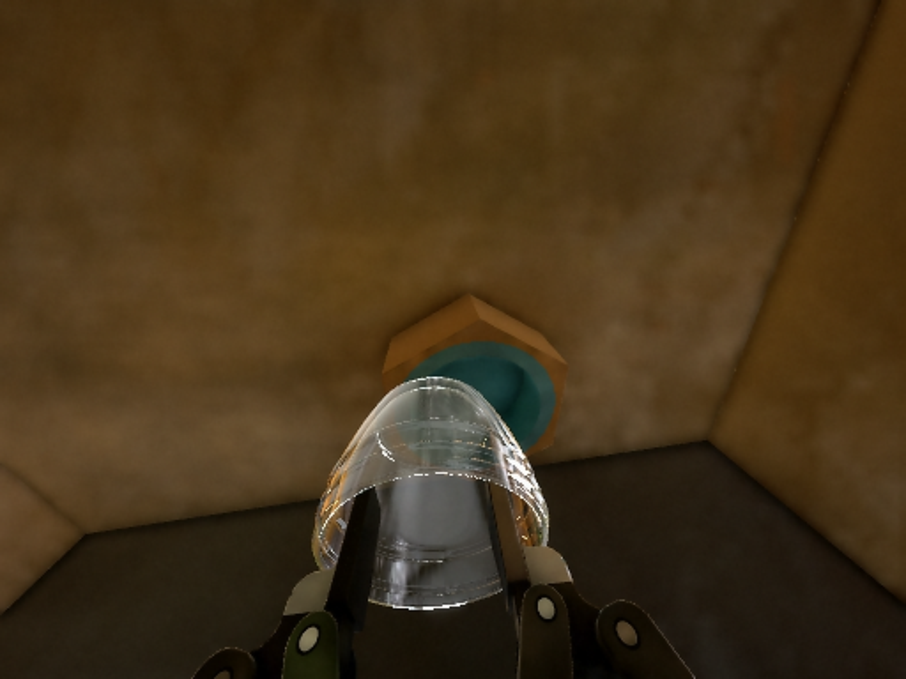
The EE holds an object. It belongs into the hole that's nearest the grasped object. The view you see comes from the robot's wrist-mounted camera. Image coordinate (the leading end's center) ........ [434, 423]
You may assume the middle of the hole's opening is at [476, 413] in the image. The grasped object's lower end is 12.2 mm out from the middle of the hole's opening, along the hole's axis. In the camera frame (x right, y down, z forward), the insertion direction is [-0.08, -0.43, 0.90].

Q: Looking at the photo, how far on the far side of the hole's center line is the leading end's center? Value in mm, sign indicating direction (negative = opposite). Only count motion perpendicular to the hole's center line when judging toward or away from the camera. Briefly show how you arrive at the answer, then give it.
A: Leading end at [434, 423], hole at [476, 413]
Gap along the axis ≈ 12.2 mm
Pushed straight in, it lands at [434, 409]
Its miss has a component of 10.1 px closer to the camera
Scale that way ≈ 1.28 px/mm
Offset = 10.1 / 1.28 = 7.9 mm
=> -7.9
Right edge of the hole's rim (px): [540, 404]
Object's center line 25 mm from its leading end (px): [434, 459]
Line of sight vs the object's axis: 42 degrees
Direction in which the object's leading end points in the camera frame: [-0.05, -0.42, 0.90]
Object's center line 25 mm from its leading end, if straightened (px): [435, 460]
